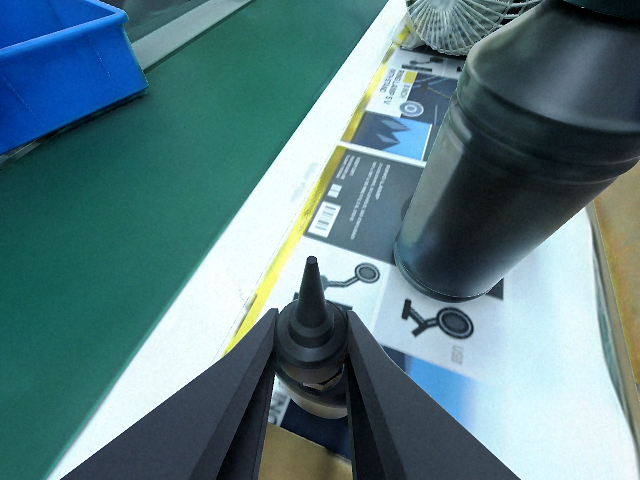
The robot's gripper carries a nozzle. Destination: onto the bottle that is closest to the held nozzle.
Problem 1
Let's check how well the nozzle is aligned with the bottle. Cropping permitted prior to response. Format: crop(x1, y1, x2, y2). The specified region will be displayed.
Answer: crop(230, 240, 410, 420)
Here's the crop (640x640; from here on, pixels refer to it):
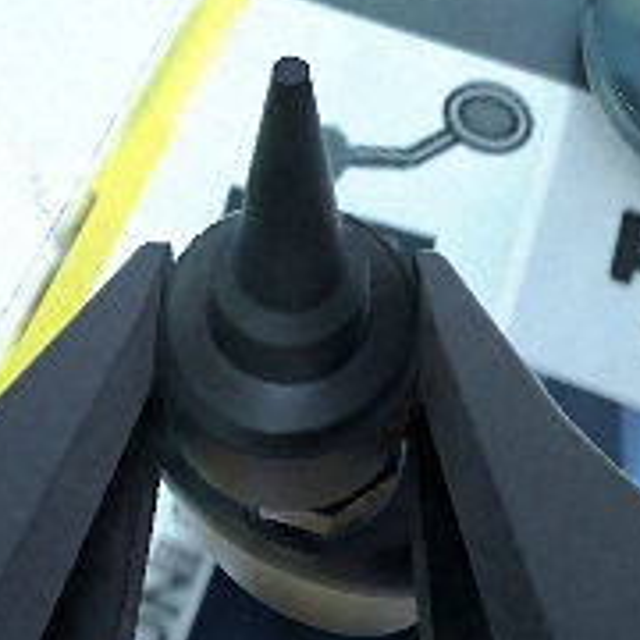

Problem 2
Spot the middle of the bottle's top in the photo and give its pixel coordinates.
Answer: [316, 410]

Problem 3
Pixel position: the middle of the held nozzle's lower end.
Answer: [289, 380]

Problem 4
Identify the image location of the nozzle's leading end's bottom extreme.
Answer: [286, 513]

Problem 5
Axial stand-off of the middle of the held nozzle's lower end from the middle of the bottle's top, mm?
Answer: Hard to tell when looking along the axis: roughly 3 to 16 mm. A side view would settle it.

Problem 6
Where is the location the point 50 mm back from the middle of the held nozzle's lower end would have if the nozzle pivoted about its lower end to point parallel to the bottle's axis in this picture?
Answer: [278, 178]

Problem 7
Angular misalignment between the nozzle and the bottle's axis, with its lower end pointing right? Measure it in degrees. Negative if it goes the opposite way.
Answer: -1

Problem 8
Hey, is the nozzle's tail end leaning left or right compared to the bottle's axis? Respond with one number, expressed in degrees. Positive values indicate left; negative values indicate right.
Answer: -1

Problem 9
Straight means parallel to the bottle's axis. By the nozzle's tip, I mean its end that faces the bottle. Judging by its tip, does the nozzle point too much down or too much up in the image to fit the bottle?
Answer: down

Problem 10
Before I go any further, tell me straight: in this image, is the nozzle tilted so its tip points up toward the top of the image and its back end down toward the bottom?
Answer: No

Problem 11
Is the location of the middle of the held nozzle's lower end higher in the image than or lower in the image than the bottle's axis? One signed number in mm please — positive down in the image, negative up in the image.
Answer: -2
